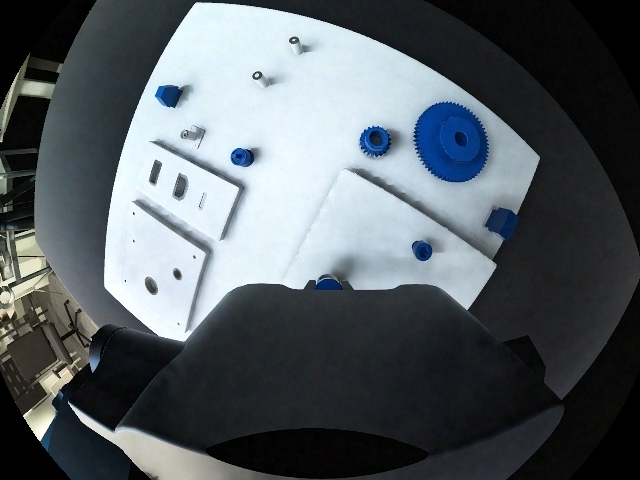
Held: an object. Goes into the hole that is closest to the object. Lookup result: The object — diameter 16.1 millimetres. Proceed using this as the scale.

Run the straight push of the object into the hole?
No. Tilt the object's rear end 23° further from the camera, pivoting on its leading end. Then slide it straight in.
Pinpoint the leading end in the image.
(327, 288)
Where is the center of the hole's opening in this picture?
(327, 284)
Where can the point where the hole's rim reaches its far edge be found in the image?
(325, 294)
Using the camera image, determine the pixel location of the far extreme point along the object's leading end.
(325, 299)
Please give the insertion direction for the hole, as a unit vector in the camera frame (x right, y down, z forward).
[0.11, -0.24, 0.97]
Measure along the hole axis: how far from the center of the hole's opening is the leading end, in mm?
7 mm
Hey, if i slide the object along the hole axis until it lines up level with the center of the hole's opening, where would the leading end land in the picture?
(328, 284)
